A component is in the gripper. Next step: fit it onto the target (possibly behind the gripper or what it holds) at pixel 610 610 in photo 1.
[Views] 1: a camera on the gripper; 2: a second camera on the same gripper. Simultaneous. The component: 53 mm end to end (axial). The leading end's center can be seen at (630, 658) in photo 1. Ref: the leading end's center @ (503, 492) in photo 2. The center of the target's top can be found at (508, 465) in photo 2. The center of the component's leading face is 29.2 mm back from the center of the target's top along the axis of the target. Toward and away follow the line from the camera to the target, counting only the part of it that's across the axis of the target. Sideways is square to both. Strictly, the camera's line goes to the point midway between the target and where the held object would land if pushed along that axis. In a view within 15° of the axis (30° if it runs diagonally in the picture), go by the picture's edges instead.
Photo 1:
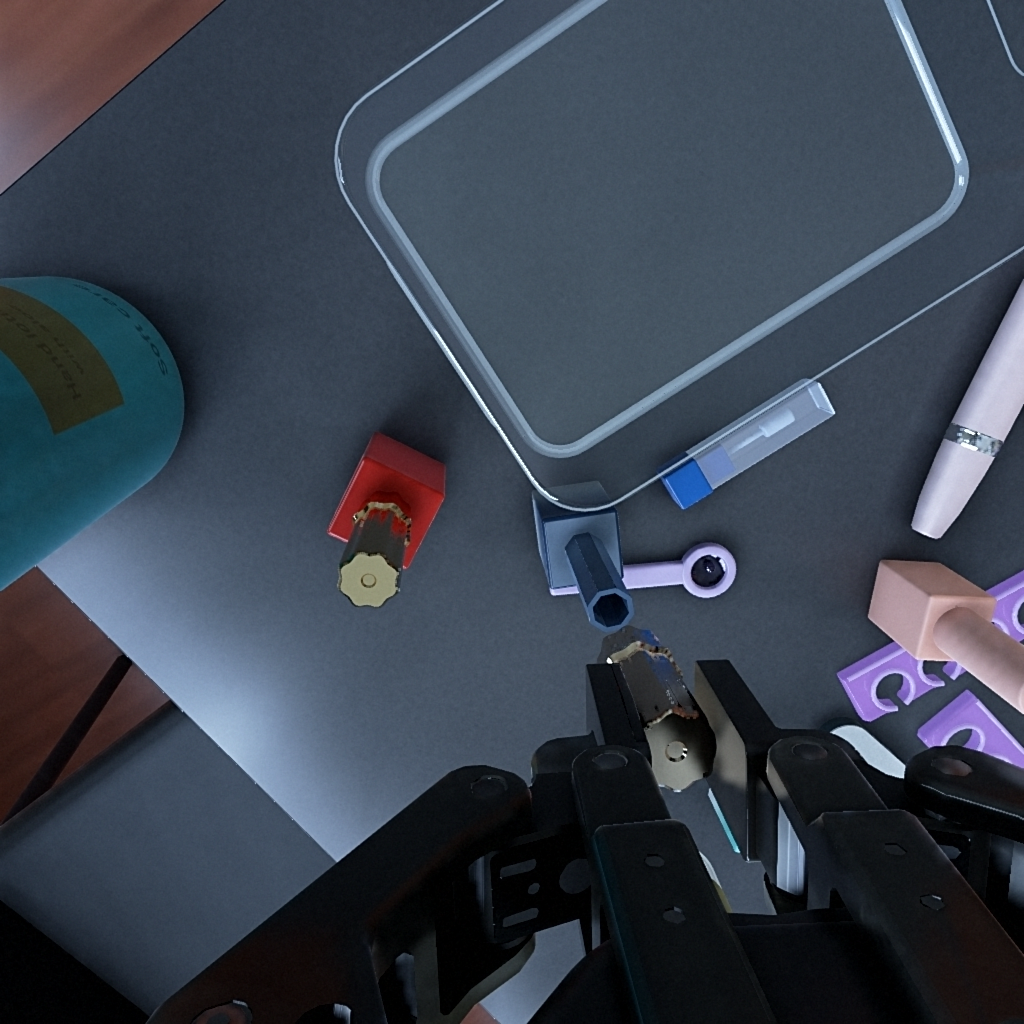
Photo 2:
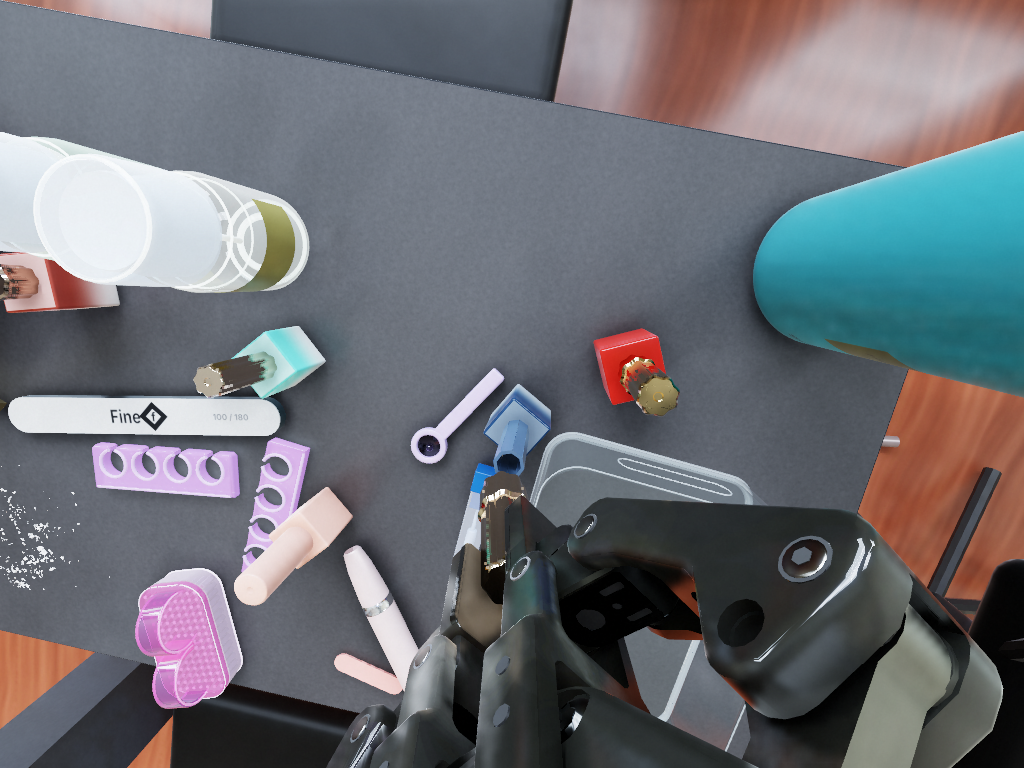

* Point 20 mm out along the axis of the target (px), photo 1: (624, 641)
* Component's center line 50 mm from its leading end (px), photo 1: (672, 744)
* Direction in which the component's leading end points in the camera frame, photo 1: [-0.01, -0.15, 0.99]
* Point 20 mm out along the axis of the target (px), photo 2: (504, 483)
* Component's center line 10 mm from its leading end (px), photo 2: (504, 505)
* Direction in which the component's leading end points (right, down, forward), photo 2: [-0.06, -0.27, 0.96]
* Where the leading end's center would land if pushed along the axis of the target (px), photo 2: (509, 464)
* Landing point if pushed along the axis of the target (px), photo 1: (609, 610)

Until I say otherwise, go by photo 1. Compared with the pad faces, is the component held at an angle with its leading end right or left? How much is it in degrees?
0°

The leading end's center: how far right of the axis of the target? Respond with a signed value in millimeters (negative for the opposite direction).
-0.4

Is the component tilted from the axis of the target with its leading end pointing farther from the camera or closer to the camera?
Farther

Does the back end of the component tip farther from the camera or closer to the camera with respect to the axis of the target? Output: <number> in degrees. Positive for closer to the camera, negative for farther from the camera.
9
